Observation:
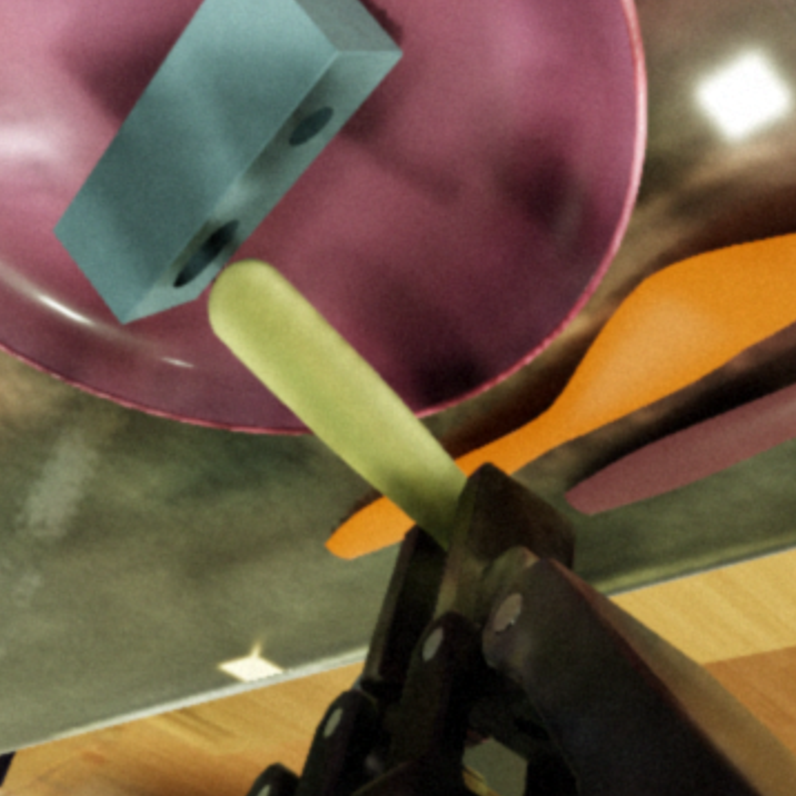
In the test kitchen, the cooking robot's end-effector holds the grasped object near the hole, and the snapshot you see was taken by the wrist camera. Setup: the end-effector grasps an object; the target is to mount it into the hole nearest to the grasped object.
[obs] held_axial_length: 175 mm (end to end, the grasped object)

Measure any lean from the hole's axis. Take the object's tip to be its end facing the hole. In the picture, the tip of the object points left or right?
left

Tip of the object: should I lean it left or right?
Right.

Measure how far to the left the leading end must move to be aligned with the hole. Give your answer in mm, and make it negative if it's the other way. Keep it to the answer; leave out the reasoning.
-0.5

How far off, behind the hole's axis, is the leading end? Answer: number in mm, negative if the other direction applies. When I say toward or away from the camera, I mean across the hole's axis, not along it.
2.0
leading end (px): x=219, y=276
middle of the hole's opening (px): x=206, y=254
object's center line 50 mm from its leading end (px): x=398, y=459
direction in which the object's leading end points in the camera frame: [-0.70, -0.69, 0.16]
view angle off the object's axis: 72°
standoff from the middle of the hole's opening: 4.5 mm
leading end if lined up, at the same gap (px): x=219, y=272
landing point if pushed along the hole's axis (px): x=205, y=258
